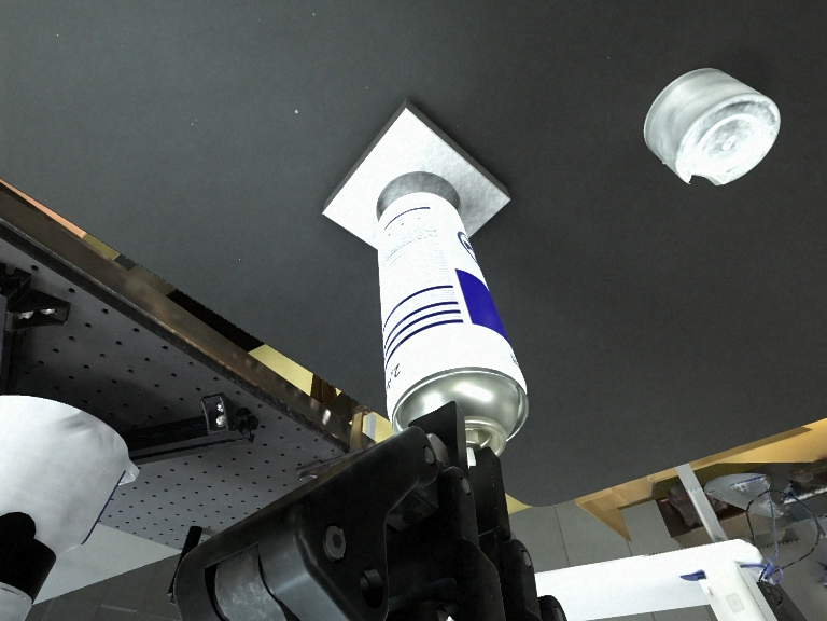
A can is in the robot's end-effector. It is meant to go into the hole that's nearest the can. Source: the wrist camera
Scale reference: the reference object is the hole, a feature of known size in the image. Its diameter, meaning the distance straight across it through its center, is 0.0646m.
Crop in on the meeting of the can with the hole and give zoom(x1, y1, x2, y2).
zoom(250, 100, 710, 560)
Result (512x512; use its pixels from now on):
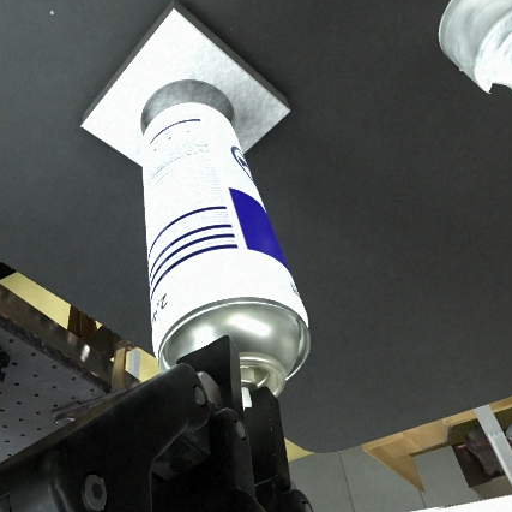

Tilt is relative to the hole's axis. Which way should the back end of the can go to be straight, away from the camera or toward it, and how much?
Away from the camera, 5 degrees.

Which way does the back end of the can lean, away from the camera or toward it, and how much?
Toward the camera, 5 degrees.

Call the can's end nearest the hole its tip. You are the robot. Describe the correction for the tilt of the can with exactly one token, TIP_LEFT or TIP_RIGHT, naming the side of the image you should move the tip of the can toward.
TIP_RIGHT

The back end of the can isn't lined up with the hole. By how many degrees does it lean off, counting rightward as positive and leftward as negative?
+5°

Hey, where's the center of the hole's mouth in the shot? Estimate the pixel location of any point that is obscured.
(188, 124)

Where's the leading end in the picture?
(188, 144)

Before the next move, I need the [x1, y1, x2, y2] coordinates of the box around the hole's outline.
[140, 79, 235, 163]

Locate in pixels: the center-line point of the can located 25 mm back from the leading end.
(192, 164)

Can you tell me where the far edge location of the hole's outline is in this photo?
(189, 163)

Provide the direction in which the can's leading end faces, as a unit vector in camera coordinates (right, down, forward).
[-0.09, -0.61, 0.78]

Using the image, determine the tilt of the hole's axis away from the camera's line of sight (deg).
30

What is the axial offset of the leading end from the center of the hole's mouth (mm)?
25

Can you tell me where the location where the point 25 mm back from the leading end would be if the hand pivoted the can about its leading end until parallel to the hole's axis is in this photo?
(189, 167)

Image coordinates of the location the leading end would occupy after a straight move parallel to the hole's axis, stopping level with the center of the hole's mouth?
(187, 124)
